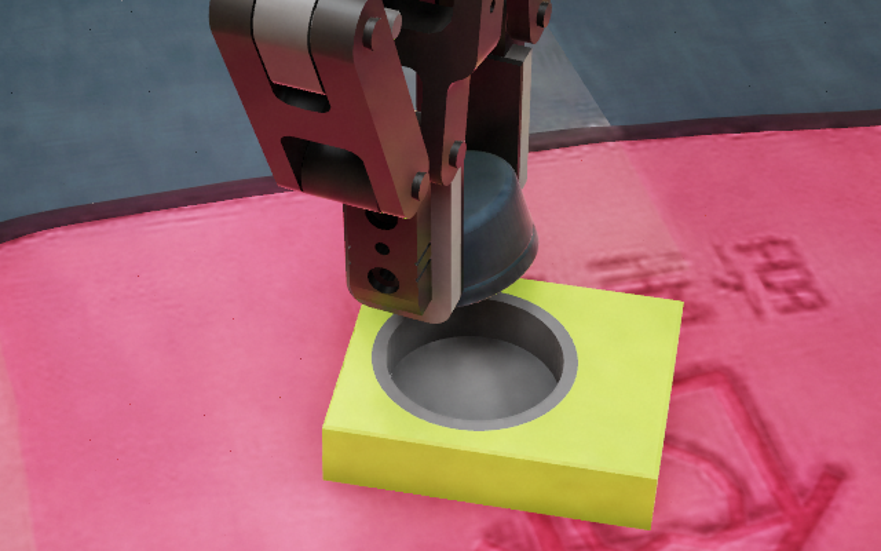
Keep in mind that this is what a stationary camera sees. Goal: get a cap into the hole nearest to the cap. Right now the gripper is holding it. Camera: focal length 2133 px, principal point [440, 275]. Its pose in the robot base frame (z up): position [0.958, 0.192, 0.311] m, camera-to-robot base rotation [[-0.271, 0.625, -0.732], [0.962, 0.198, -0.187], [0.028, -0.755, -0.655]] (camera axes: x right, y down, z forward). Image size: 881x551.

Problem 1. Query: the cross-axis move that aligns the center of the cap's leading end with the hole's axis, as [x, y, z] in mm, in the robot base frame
[16.0, 6.9, 0.0]

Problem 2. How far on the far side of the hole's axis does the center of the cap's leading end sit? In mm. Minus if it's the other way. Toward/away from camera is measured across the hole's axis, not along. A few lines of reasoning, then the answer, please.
Leading end at [464, 261], hole at [474, 357]
Gap along the axis ≈ 10.3 mm
Pushed straight in, it lands at [462, 299]
Its miss has a component of 57.1 px farther from the camera
Scale that way ≈ 3.33 px/mm
Offset = 57.1 / 3.33 = 17.1 mm
Answer: 17.1

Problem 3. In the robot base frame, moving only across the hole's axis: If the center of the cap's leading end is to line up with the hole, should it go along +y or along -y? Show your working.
Move right ≈ 3.1 mm, along [-0.23, 0.97, 0.00]
Move farther from the camera ≈ -17.2 mm, along [-0.97, -0.23, 0.00]
y: 3.1 × 0.97 + -17.2 × -0.23 = 7.0 mm
Answer: +y

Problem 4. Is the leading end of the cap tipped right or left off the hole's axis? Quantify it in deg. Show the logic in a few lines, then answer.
Leading end at [464, 261]
10 mm back along its center line: [450, 222]
If it were straight, that would be at [466, 223]
The difference has a component of 15.6 px left
At about 5.01 px/mm, that's 15.6 / 5.01 = 3.1 mm
Its upper end leans asin(3.1 / 10) = 18° that way, so its leading end points right
Answer: Right, 18°

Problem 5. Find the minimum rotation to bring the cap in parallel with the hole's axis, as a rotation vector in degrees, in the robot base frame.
[-19, 1, 0]

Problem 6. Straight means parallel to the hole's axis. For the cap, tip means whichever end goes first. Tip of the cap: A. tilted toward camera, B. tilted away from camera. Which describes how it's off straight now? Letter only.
A
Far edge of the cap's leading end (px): [468, 217]
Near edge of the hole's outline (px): [471, 420]
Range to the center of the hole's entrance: 42.6 cm
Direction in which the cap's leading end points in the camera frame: [0.28, 0.79, 0.55]
